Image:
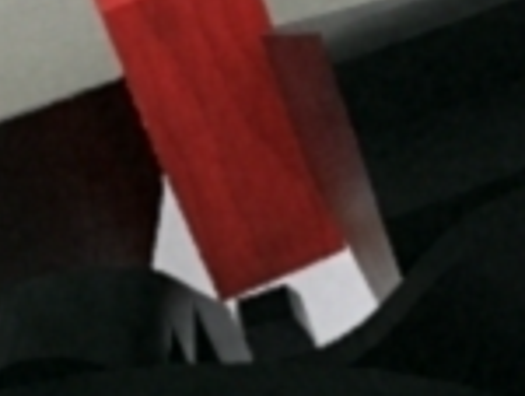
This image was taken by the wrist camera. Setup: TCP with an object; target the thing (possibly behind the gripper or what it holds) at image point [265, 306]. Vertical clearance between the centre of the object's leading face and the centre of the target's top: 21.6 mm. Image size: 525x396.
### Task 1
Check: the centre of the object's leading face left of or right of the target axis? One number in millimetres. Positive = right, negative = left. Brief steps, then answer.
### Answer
Bottom at (245, 206), target at (265, 306)
Gap along the axis ≈ 21.6 mm
Pushed straight on, it lands at (281, 300)
Its miss has a component of 17.6 px right
Scale that way ≈ 6.09 px/mm
Offset = 17.6 / 6.09 = 2.9 mm
So: 2.9
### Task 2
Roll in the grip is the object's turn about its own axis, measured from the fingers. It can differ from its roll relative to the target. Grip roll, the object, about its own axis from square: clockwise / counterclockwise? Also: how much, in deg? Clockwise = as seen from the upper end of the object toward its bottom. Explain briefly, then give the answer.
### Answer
Across its bottom, its midline runs from (187, 229) to (301, 182)
Square in the fingers, that would run from (186, 222) to (304, 189)
So it's rolled about 12° counterclockwise
So: counterclockwise, 12°
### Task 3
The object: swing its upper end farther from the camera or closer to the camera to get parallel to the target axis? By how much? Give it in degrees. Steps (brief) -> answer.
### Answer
Bottom at (245, 206)
30 mm back along its center line: (184, 45)
If it were straight, that would be at (185, 47)
The difference has a component of 2.8 px farther from the camera
At about 3.29 px/mm, that's 2.8 / 3.29 = 0.9 mm
Its upper end leans asin(0.9 / 30) = 2° that way, so its bottom points closer to the camera
So: closer, 2°
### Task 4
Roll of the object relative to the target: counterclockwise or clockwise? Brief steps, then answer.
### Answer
Across its bottom, its midline runs from (187, 229) to (301, 182)
Matched to the target, that would run from (186, 221) to (304, 189)
So it's rolled about 13° counterclockwise
So: counterclockwise
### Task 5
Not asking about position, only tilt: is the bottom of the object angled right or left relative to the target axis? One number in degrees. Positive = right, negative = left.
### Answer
0
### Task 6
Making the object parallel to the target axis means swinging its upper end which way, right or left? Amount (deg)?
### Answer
0°
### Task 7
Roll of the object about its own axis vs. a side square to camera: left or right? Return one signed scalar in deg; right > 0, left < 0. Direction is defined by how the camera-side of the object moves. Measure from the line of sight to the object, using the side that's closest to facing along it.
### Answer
4
